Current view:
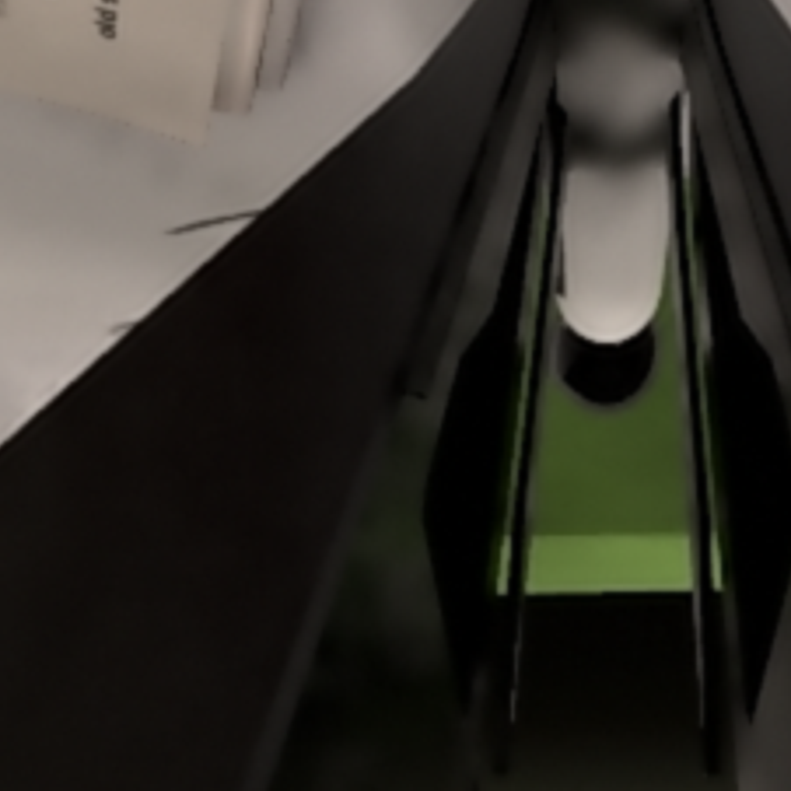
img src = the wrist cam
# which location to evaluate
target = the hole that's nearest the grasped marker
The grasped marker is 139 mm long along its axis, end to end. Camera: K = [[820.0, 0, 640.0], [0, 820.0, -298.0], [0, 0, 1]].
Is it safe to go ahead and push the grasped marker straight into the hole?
Not yet. Shift the grasped marker 2.4 mm to the far side. Then guide it straight in.
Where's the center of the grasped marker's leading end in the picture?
[608, 281]
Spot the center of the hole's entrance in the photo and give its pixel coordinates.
[604, 344]
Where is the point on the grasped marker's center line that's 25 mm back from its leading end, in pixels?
[610, 209]
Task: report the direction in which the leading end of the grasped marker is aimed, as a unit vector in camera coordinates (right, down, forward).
[-0.04, 0.82, 0.58]
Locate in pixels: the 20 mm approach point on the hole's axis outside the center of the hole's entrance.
[606, 296]
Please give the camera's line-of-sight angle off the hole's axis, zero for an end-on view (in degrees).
19 deg
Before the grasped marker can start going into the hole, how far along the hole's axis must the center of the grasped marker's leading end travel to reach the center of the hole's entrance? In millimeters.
31.7 mm
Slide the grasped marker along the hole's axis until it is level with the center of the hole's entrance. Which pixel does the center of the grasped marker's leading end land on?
[604, 360]
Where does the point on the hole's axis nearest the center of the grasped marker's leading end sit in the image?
[608, 264]
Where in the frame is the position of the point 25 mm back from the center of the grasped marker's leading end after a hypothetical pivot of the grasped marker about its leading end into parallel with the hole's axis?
[611, 202]
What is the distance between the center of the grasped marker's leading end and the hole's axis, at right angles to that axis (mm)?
2.4 mm
